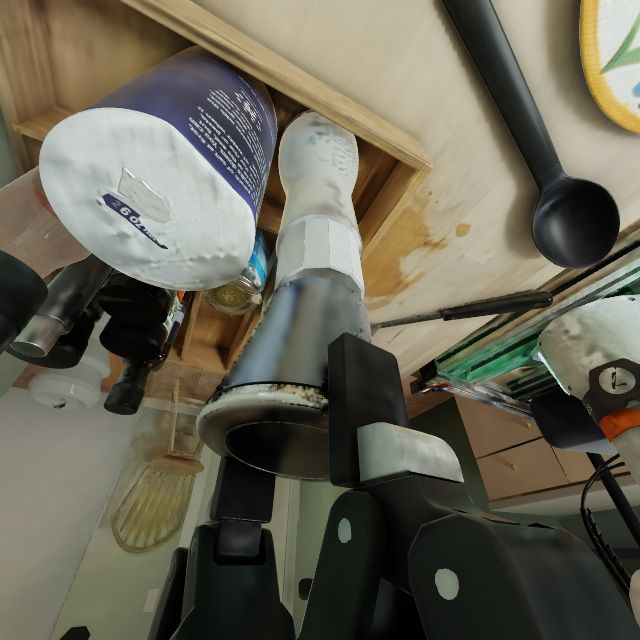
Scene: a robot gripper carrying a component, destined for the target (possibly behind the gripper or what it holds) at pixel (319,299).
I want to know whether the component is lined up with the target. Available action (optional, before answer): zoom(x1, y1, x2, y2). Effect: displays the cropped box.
zoom(140, 210, 490, 560)
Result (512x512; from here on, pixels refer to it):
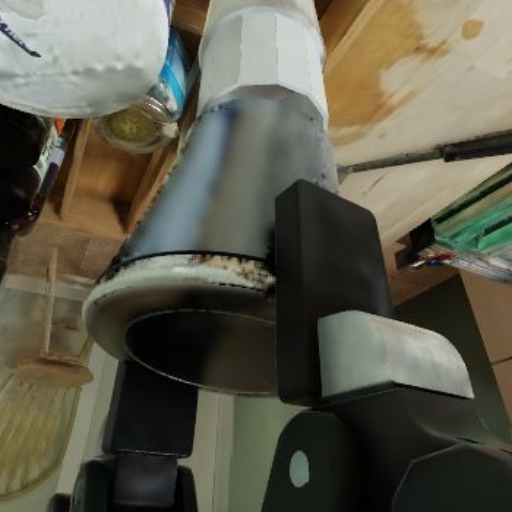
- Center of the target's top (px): (262, 131)
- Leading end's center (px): (259, 157)
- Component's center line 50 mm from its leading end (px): (235, 306)
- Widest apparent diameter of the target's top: 130 px
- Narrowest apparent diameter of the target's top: 90 px
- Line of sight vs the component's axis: 46°
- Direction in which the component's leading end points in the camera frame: [0.11, -0.71, 0.69]
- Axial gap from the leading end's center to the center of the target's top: 5.3 mm
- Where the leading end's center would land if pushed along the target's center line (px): (259, 145)
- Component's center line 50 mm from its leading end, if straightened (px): (259, 314)
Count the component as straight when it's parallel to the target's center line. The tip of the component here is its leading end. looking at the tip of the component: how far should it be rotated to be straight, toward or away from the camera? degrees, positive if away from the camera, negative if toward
-4°
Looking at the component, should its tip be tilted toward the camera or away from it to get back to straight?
toward
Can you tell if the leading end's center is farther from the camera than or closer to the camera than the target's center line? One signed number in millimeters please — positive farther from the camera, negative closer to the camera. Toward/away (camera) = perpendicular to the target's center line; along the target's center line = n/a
6.4
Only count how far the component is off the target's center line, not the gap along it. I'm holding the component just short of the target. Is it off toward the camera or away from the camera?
It's off away from the camera.
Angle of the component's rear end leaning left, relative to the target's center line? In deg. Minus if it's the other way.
7
